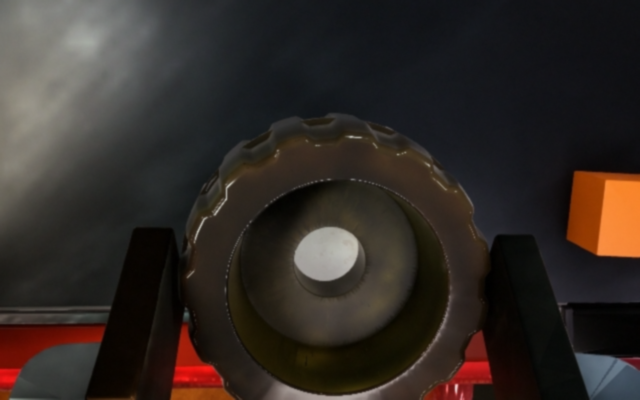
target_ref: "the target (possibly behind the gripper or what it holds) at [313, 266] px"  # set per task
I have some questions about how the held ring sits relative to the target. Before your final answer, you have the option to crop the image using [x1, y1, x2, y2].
[160, 20, 540, 400]
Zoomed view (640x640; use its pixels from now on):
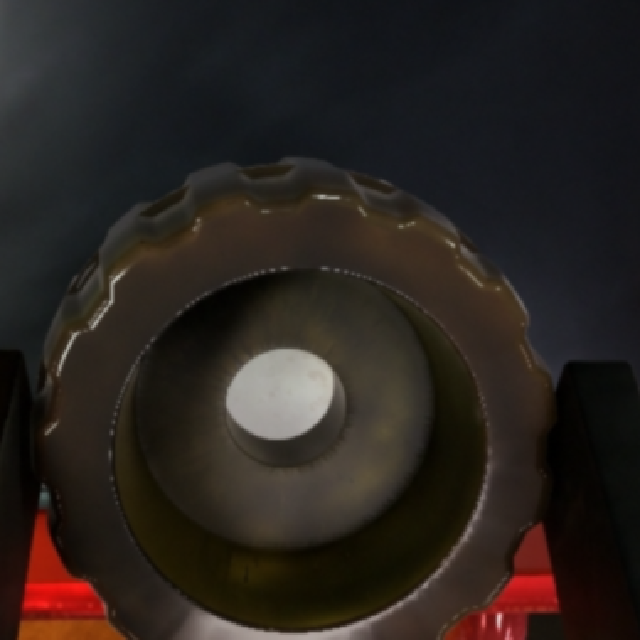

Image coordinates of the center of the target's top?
(259, 415)

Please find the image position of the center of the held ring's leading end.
(277, 383)

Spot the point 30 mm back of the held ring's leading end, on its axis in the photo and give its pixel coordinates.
(300, 450)

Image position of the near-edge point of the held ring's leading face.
(219, 163)

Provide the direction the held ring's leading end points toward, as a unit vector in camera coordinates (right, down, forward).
[-0.07, -0.17, 0.98]

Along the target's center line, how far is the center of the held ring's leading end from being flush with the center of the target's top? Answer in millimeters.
8 mm

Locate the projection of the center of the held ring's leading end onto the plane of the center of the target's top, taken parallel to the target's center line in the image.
(273, 370)

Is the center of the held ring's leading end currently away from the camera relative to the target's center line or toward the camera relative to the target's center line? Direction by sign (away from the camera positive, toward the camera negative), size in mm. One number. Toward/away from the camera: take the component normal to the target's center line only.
-6

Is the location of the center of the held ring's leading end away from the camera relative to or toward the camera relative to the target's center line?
toward

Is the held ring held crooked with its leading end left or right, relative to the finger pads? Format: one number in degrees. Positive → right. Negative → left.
-3.4

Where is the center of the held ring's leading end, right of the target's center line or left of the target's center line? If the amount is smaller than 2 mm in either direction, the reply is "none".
right

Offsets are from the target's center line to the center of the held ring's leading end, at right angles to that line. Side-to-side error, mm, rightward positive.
4 mm
